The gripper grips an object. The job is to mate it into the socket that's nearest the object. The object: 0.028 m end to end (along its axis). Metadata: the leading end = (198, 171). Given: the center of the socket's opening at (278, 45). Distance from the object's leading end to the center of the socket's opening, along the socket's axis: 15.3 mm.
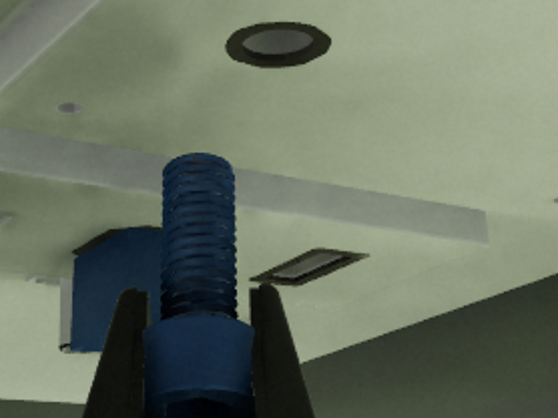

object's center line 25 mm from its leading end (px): (199, 382)
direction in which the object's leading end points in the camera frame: [-0.03, -0.80, 0.59]
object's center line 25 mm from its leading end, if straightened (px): (205, 394)
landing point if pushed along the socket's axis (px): (194, 51)
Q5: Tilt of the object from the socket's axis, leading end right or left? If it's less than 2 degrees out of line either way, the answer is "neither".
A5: neither
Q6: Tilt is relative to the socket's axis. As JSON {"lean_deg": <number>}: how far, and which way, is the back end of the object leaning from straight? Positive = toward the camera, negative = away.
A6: {"lean_deg": 10}
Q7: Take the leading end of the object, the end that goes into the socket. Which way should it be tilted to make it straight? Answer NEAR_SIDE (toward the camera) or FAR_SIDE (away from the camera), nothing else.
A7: NEAR_SIDE
